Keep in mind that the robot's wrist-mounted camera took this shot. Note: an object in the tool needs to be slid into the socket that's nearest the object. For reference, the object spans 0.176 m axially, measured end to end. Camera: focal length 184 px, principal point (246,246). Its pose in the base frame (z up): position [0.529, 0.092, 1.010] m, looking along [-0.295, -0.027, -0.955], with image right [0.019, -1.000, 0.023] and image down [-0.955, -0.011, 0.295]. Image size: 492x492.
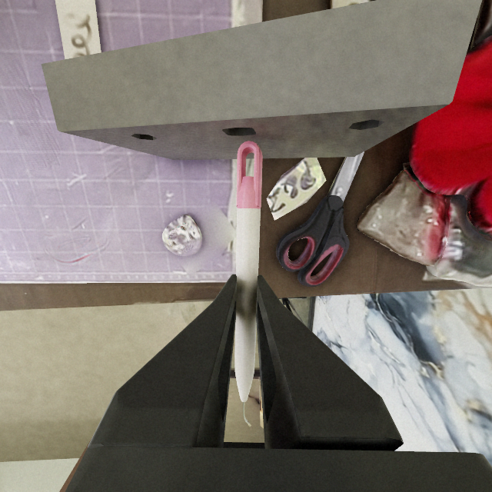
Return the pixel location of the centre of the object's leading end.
(250,142)

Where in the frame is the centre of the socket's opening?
(239,131)

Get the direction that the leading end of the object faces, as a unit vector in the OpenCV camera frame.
[0.02, -0.98, -0.17]

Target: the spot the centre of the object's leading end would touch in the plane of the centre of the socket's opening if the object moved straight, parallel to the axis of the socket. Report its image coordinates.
(250,135)

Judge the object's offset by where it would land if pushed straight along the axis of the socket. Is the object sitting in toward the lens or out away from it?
out

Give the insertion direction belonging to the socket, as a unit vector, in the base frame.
[1.00, 0.00, 0.00]

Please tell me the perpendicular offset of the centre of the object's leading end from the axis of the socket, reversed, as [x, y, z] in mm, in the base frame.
[0.0, 5.5, 6.0]

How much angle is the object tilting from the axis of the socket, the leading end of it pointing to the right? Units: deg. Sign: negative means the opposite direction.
0

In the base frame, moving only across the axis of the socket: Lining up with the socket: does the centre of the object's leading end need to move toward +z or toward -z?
+z

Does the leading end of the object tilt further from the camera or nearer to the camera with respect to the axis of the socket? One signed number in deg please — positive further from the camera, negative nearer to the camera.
7

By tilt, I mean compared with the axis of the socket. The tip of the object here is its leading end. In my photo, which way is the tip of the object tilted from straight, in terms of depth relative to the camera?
Away from the camera

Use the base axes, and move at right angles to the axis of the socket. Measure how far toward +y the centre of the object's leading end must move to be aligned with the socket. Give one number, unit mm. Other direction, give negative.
5
